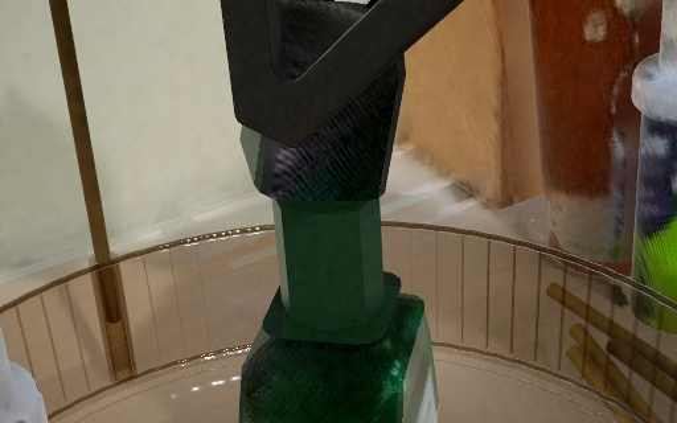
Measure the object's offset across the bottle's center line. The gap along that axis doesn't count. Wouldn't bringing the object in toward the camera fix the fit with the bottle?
Yes
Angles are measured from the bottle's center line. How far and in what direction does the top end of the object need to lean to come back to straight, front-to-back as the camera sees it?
4° away from the camera
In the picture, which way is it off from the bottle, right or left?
left
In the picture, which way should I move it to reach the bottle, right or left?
right
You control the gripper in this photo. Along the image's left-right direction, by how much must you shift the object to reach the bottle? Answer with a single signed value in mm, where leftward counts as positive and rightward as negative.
-2.5 mm
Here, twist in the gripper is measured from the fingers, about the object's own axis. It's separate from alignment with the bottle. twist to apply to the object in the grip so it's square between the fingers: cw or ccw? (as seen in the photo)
cw
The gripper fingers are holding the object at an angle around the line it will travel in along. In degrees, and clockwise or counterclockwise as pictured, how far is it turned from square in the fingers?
31 degrees, counterclockwise
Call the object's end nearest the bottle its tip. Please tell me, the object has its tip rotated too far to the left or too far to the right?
Too far to the left.
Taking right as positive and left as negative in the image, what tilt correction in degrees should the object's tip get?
12°
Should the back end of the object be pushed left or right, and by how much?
Left, 12°
